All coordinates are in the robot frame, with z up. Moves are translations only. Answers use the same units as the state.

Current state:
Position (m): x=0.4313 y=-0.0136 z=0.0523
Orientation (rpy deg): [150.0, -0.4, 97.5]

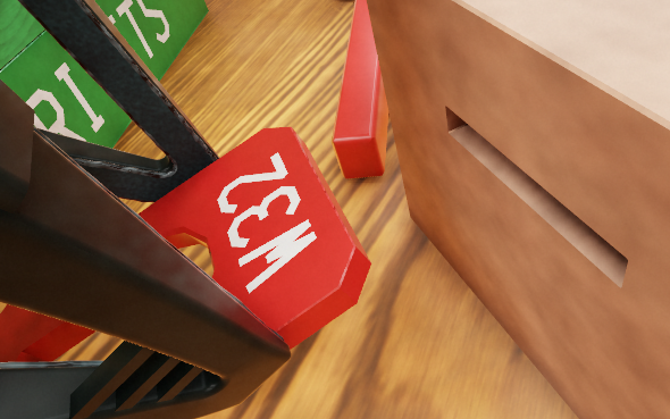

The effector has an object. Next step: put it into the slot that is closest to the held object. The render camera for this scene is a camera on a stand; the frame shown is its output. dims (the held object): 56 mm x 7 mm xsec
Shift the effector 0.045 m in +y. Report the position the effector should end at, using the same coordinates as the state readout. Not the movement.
x=0.4313 y=0.0314 z=0.0523

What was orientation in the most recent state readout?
[150.0, -0.4, 97.5]
